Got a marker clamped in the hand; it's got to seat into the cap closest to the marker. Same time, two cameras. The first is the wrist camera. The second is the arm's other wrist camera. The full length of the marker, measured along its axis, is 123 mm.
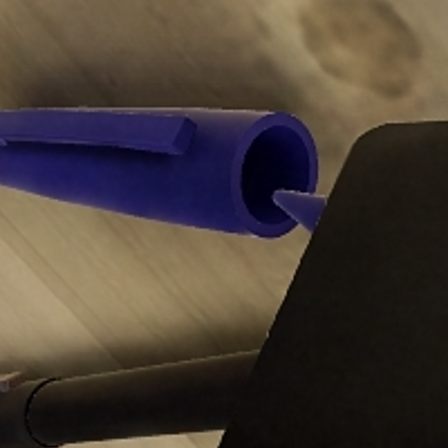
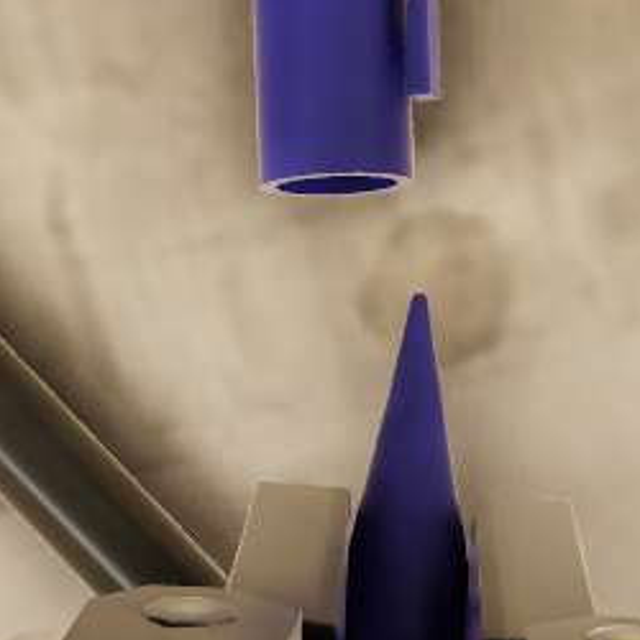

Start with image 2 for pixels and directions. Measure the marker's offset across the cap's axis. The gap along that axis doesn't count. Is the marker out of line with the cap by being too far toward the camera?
Yes
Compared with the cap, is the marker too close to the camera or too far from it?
Too close
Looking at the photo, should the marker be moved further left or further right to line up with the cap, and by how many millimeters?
Further left, 5.7 mm
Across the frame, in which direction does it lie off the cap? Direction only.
right
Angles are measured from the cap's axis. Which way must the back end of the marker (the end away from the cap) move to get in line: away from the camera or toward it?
Away from the camera
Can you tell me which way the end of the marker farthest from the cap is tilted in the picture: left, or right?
Left
